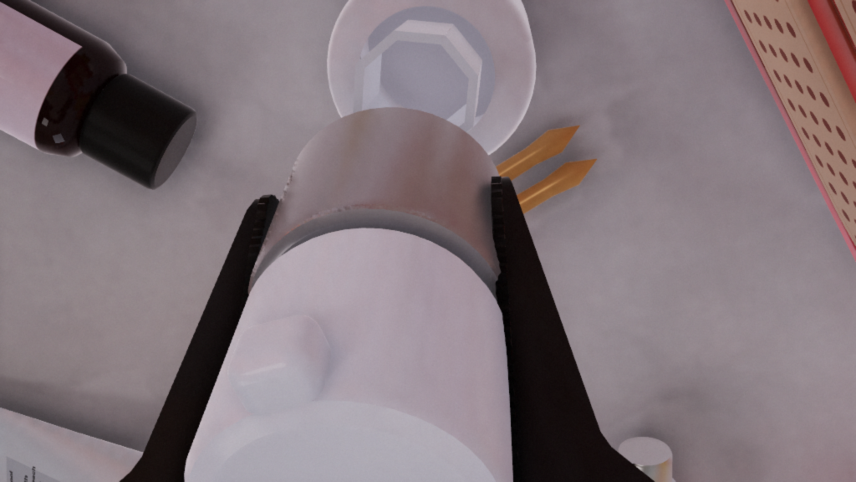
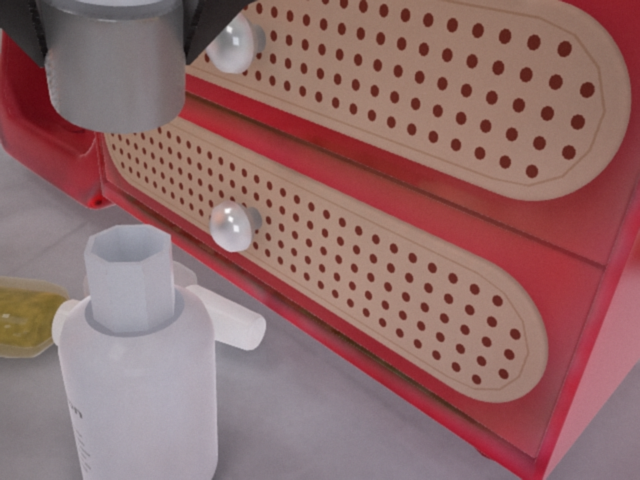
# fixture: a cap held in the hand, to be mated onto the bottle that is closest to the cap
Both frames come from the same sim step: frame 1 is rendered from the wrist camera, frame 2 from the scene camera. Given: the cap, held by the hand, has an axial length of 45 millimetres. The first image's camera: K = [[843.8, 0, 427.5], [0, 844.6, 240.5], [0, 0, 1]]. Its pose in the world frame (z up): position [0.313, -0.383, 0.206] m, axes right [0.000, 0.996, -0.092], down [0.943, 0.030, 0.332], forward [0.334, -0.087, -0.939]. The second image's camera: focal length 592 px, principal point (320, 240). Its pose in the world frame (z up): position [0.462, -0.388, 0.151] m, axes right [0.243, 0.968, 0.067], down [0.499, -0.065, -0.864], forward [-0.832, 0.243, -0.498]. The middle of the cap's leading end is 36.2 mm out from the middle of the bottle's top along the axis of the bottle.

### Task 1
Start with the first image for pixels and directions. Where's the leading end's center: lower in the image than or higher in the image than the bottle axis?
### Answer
lower
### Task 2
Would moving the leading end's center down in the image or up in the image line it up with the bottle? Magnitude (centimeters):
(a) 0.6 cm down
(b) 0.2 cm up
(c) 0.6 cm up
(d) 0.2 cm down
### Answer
c
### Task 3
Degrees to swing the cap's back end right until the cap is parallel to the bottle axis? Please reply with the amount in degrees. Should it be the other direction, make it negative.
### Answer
-2
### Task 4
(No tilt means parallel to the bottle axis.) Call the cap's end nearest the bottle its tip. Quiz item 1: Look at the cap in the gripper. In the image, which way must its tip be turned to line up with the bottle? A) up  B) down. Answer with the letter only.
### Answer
B
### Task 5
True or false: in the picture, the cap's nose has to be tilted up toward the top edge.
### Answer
False
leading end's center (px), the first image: (396, 203)
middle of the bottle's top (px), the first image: (414, 95)
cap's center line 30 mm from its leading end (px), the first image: (368, 380)
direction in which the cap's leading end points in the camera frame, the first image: [0.05, -0.54, 0.84]
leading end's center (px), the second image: (120, 100)
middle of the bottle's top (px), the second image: (128, 243)
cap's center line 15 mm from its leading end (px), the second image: (114, 27)
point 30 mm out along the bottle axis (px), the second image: (115, 120)
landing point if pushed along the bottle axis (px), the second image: (136, 257)
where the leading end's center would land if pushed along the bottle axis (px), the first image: (426, 135)
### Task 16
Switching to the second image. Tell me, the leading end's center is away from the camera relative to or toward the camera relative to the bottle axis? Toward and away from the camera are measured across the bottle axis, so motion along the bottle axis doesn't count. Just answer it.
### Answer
toward
